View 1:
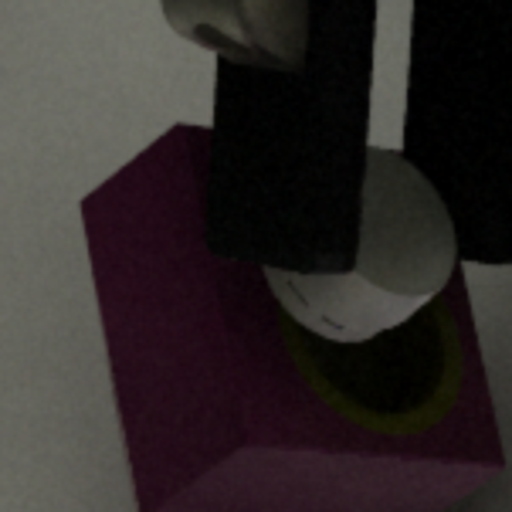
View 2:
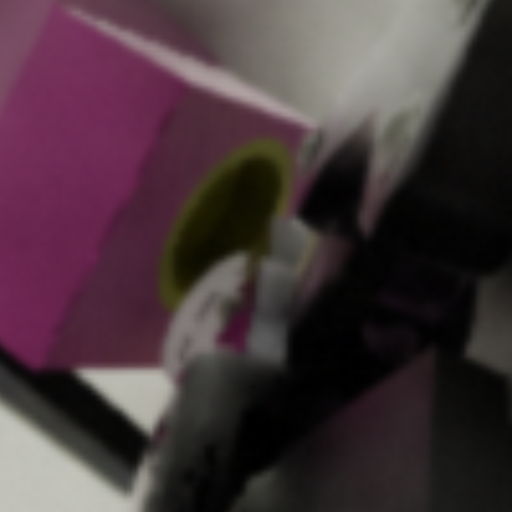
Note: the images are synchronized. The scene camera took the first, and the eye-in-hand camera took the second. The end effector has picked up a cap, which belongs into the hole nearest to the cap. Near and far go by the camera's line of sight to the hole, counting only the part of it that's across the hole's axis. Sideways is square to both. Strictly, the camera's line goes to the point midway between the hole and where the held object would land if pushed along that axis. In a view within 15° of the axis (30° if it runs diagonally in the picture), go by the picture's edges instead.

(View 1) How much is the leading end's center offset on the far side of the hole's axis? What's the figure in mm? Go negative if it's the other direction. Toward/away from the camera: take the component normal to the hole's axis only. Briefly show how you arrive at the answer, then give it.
View 1: leading end at (325, 268), hole at (370, 331)
View 2: leading end at (214, 319), hole at (228, 228)
Let g be the gap along the axis, d the offset away from view 1's camera, and s the offset downward in view 1
s ≈ -9.7 mm
In view 1 it looks 0.1 mm out along the axis: 0.71 g + 0.71 d + 0.01 s = 0.1
In view 2 it looks 5.1 mm out along the axis: 0.89 g - 0.32 d + 0.33 s = 5.1
Solving: g = 6.9 mm, d = -6.7 mm
So: -6.7
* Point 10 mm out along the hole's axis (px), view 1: (416, 298)
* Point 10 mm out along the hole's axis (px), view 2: (282, 262)
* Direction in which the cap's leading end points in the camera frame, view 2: [-0.77, -0.44, 0.46]
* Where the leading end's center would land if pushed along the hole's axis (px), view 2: (176, 293)
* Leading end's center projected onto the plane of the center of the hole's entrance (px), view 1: (294, 292)
